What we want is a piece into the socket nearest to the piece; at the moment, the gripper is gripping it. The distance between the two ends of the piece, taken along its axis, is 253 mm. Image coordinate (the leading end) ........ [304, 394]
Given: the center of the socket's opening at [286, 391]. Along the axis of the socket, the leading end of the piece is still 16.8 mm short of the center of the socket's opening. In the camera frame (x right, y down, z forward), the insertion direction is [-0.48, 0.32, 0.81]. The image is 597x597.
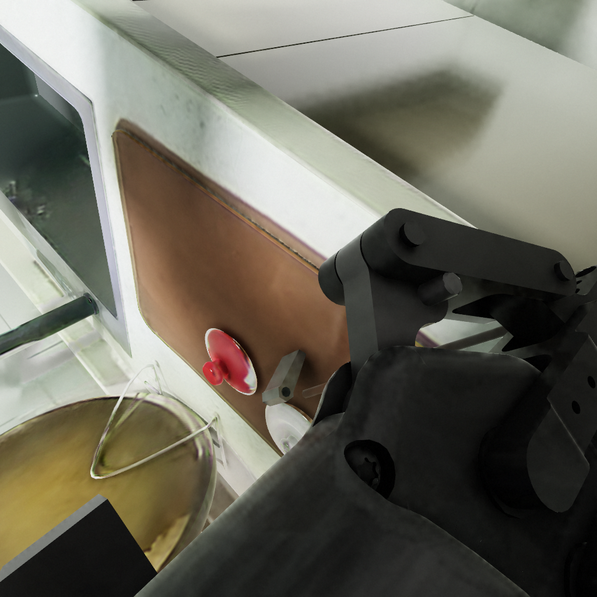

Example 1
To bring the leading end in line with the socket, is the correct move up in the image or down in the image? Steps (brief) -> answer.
Leading end at [304, 394], socket at [286, 391]
Gap along the axis ≈ 16.8 mm
Pushed straight in, it lands at [293, 397]
Its miss has a component of 7.4 px down in the image
Scale that way ≈ 1.33 px/mm
Offset = 7.4 / 1.33 = 5.6 mm
So: up
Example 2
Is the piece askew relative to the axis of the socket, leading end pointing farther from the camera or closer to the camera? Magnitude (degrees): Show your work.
If it were straight, the piece would be seen about 31° from end-on
It's seen about 31° from end-on
Its rear end leans 31 - 31 = 0°
So: 0°
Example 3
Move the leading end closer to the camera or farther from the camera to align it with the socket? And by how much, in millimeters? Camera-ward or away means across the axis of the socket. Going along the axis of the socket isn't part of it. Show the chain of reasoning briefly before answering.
Leading end at [304, 394], socket at [286, 391]
Gap along the axis ≈ 16.8 mm
Pushed straight in, it lands at [293, 397]
Its miss has a component of 5.7 px farther from the camera
Scale that way ≈ 1.14 px/mm
Offset = 5.7 / 1.14 = 5.0 mm
So: closer, 5.0 mm
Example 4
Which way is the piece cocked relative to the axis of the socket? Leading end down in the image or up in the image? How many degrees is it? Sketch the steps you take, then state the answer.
Leading end at [304, 394]
50 mm back along its center line: [342, 382]
If it were straight, that would be at [342, 383]
The difference has a component of 1.0 px up in the image
At about 1.59 px/mm, that's 1.0 / 1.59 = 0.6 mm
Its rear end leans asin(0.6 / 50) = 1° that way, so its leading end points down in the image
So: down, 1°
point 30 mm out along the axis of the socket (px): [305, 385]
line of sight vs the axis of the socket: 29°
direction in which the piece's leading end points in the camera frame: [-0.48, 0.34, 0.81]
